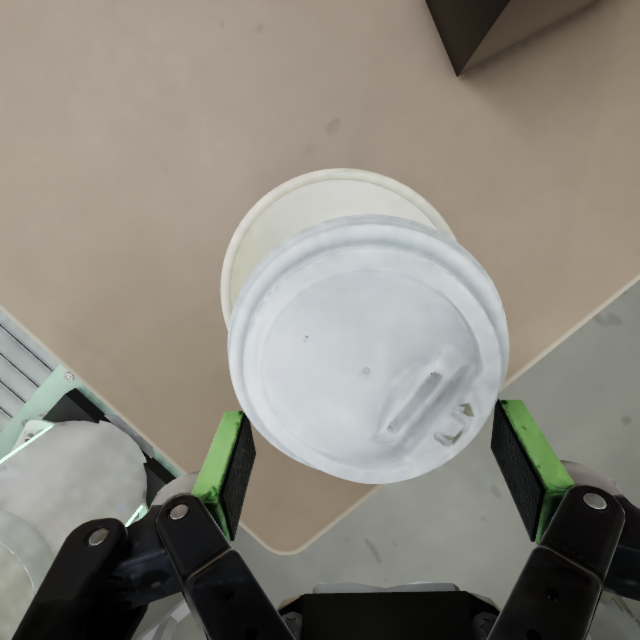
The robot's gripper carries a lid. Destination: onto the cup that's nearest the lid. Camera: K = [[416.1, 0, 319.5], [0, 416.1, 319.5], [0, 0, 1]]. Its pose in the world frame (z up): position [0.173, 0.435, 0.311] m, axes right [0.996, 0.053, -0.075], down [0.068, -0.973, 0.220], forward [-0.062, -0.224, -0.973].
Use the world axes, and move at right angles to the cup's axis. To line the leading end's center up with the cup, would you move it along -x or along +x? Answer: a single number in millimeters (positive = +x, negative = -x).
-8.9
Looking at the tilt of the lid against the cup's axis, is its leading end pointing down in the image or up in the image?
Up
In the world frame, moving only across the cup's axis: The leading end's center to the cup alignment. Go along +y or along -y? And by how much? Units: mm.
+y, 16.5 mm
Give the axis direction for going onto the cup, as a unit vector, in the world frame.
[0.00, 0.00, -1.00]
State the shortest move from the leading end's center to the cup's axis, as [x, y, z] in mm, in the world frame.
[-8.9, 16.5, 0.0]
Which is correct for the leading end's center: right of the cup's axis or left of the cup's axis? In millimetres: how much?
Right, 8.1 mm
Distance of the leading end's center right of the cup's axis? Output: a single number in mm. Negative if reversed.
8.1
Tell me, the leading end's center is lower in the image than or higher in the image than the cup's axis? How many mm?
Lower, 17.0 mm
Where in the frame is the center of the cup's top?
[341, 299]
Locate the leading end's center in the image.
[364, 355]
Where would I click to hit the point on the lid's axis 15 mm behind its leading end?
[366, 377]
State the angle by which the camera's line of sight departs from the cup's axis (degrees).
9.9°
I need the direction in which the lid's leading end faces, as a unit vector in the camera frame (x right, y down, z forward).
[0.05, -0.36, 0.93]
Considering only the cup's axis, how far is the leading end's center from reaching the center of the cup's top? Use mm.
Hard to tell from nearly end-on: roughly 11 to 27 mm. A look from the side would help.
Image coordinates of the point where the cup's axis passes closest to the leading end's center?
[340, 305]
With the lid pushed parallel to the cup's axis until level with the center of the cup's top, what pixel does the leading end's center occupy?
[363, 345]
